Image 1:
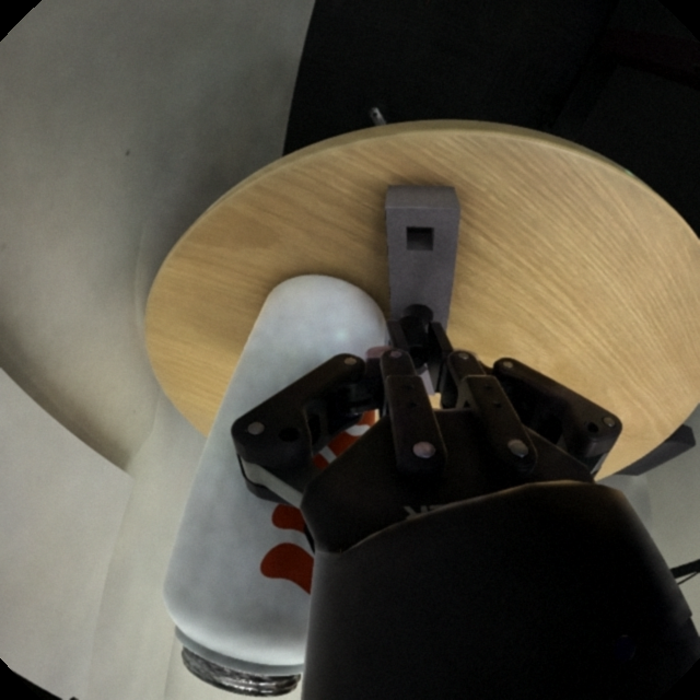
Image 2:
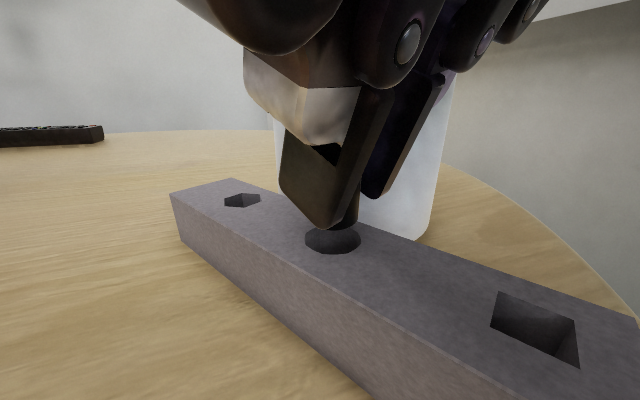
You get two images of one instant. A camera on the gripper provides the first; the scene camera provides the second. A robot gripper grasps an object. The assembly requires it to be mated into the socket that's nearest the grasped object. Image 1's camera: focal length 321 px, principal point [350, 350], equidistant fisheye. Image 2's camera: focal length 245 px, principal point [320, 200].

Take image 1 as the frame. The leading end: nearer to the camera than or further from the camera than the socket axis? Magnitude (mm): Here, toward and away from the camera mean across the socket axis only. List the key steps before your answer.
Image 1: leading end at [410, 324], socket at [417, 315]
Image 2: leading end at [334, 217], socket at [332, 238]
Let g be the gap along the axis, d the offset away from image 1's camera, and s the offset to the right in image 1
s ≈ -4.1 mm
In image 1 it looks 5.1 mm out along the axis: 0.7 g + 0.71 d + 0.01 s = 5.1
In image 2 it looks 0.6 mm across the axis (right is positive): -0.8 d - 0.6 s = 0.6
Solving: g = 5.0 mm, d = 2.3 mm
So: further, 2.3 mm
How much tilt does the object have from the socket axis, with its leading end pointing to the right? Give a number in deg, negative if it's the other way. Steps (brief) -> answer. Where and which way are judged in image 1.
Leading end at [410, 324]
20 mm back along its center line: [413, 352]
If it were straight, that would be at [408, 352]
The difference has a component of 4.6 px to the right
At about 1.91 px/mm, that's 4.6 / 1.91 = 2.4 mm
Its tail end leans asin(2.4 / 20) = 7° that way, so its leading end points to the left
So: -7
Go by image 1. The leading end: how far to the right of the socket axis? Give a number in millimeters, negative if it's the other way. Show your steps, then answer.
Leading end at [410, 324], socket at [417, 315]
Gap along the axis ≈ 5.1 mm
Pushed straight in, it lands at [410, 318]
Its miss has a component of 7.1 px to the left
Scale that way ≈ 1.75 px/mm
Offset = 7.1 / 1.75 = 4.1 mm
So: -4.1
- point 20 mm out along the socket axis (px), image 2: [333, 178]
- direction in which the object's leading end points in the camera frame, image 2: [0.08, 0.88, 0.47]
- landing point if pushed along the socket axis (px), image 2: [334, 230]
